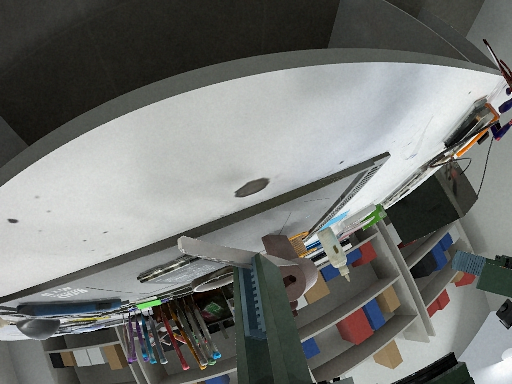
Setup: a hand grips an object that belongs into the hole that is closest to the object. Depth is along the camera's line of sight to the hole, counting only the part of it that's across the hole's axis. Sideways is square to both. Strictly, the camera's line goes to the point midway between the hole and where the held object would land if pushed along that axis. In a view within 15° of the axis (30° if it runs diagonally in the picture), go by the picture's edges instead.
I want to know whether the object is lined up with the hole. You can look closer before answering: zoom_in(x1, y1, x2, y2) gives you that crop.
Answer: zoom_in(250, 230, 350, 330)
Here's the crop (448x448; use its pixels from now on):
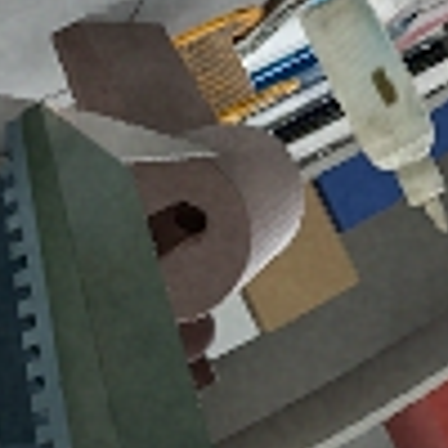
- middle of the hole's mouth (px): (160, 235)
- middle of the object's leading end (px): (175, 168)
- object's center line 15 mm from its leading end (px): (150, 164)
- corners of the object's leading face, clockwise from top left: (133, 181), (217, 150), (218, 154), (134, 185)
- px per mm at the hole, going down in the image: 4.6
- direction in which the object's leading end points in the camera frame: [0.45, 0.36, 0.81]
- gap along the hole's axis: 4.3 mm
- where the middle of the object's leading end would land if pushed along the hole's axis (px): (182, 165)
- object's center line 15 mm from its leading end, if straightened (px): (149, 178)
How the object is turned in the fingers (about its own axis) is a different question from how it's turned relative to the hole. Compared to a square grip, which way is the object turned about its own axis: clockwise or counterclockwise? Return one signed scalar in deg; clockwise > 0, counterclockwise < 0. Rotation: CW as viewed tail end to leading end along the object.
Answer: 5
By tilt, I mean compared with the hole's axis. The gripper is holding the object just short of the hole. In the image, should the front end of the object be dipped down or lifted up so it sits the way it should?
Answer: up
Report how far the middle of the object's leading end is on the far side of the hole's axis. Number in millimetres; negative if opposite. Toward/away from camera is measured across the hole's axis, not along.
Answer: -11.2
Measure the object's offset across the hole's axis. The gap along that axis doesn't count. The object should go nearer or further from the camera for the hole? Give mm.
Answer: Further, 11.2 mm.
